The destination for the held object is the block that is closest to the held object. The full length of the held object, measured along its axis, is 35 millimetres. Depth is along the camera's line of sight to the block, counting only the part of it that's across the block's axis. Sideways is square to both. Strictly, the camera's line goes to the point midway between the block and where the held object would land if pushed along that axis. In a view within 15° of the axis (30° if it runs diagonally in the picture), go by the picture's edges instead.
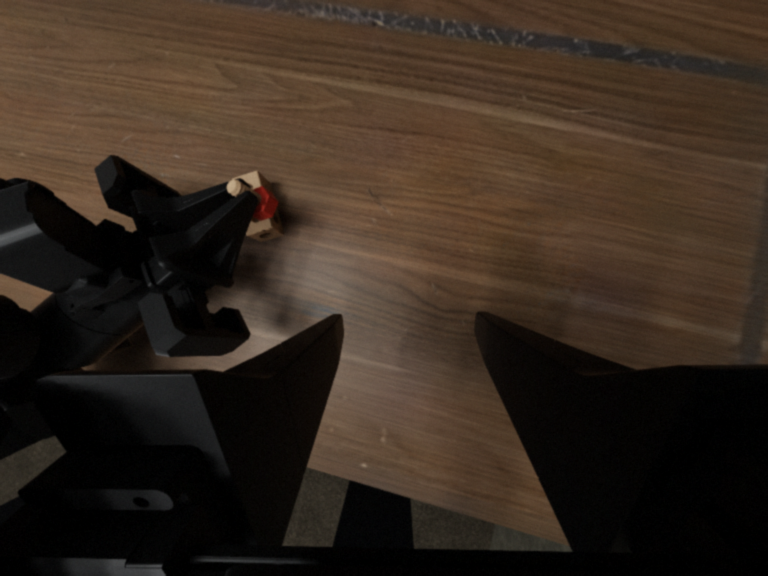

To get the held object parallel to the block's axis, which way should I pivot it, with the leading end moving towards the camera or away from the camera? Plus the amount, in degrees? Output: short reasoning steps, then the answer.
If it were straight, the held object would be seen about 33° from end-on
It's seen about 51° from end-on
Its rear end leans 51 - 33 = 18° away from the camera, so its leading end points towards the camera
Final answer: away, 18°

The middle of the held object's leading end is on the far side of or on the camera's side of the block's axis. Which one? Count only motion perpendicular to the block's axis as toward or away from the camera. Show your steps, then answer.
Leading end at [266, 207], block at [251, 202]
Gap along the axis ≈ 15.3 mm
Pushed straight on, it lands at [274, 212]
Its miss has a component of 24.7 px towards the camera
Scale that way ≈ 1.0 px/mm
Offset = 24.7 / 1.0 = 24.7 mm
Final answer: camera's side

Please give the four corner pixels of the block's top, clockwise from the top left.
[231, 177], [257, 169], [272, 228], [246, 236]

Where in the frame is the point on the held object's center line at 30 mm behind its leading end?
[237, 189]

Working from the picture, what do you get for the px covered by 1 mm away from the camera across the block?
1.0

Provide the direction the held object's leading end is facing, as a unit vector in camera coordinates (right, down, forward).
[0.33, 0.16, 0.93]
